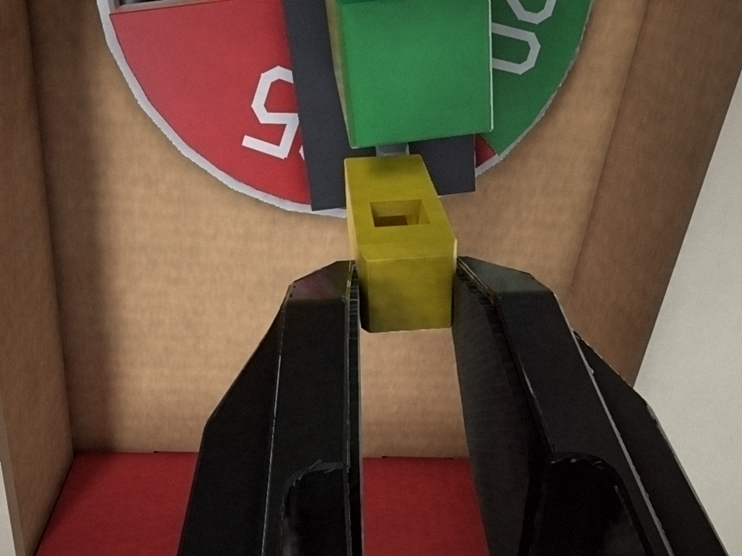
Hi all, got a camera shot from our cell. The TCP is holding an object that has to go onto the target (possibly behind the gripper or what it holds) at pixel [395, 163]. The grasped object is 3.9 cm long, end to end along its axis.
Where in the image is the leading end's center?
[383, 191]
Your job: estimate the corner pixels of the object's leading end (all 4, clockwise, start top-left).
[344, 157], [420, 153], [420, 223], [347, 227]
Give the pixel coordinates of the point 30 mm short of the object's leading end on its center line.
[402, 266]
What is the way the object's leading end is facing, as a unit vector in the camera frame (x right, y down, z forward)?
[-0.08, -0.48, 0.87]
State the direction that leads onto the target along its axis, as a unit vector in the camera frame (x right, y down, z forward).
[-0.09, -0.47, 0.88]
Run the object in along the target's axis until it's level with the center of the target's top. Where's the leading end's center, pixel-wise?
[371, 152]
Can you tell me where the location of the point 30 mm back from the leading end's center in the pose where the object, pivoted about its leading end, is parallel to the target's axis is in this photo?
[404, 264]
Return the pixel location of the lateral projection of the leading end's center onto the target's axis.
[410, 203]
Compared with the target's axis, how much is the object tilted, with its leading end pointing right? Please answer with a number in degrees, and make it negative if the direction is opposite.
1
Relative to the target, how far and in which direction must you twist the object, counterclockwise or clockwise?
Twist it 3° counterclockwise.
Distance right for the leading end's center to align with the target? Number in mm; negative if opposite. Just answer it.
4.1
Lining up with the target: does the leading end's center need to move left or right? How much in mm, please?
right, 4.1 mm
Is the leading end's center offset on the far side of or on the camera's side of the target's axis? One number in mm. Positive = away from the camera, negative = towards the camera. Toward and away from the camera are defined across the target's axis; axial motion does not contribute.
-4.2
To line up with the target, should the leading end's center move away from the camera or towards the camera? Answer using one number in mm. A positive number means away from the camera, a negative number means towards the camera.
4.2
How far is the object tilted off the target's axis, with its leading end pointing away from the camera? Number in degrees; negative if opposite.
-1
